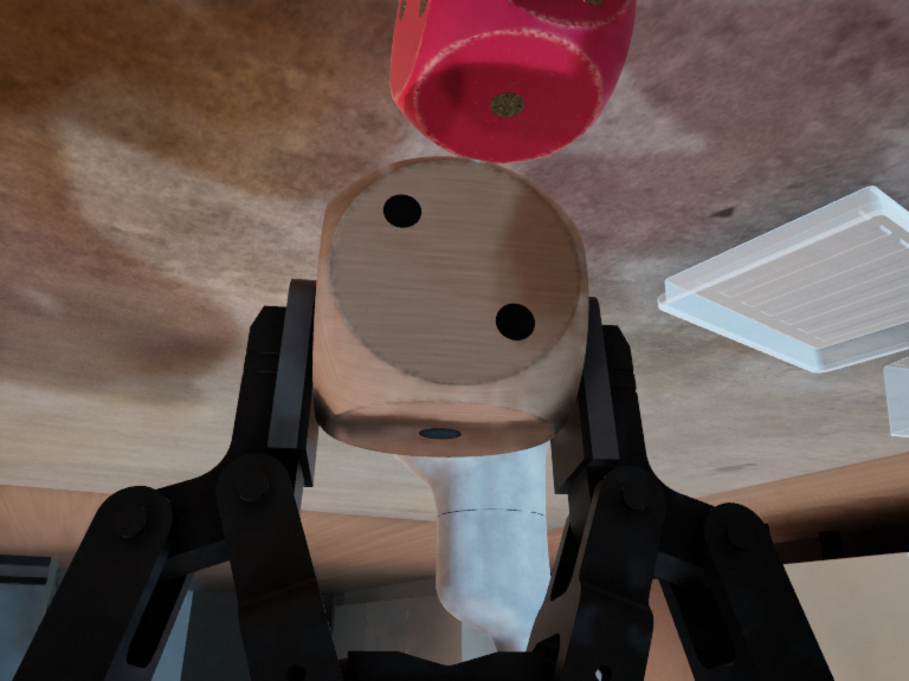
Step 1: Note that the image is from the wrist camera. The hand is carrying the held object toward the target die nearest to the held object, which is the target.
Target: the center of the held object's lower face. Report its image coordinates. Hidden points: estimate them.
x=445, y=217
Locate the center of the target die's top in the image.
x=506, y=105
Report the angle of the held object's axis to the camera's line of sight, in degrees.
58
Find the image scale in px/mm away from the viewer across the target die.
2.9
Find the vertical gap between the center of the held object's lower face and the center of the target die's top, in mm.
33.1
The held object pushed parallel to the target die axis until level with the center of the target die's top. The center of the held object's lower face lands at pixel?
x=446, y=102
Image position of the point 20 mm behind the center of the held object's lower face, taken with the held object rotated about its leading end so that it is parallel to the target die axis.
x=443, y=296
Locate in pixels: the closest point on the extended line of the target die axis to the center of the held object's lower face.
x=509, y=220
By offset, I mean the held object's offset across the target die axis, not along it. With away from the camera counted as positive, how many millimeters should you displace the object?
1.4 mm
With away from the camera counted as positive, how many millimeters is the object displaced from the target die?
-1.4 mm
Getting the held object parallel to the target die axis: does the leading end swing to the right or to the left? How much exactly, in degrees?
0 deg
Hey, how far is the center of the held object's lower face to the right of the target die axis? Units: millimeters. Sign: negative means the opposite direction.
-14.6
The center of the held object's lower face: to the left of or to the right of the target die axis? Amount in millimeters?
14.6 mm left
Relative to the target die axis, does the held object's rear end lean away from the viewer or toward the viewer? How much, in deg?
2 deg away
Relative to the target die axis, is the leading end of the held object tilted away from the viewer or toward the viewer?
toward
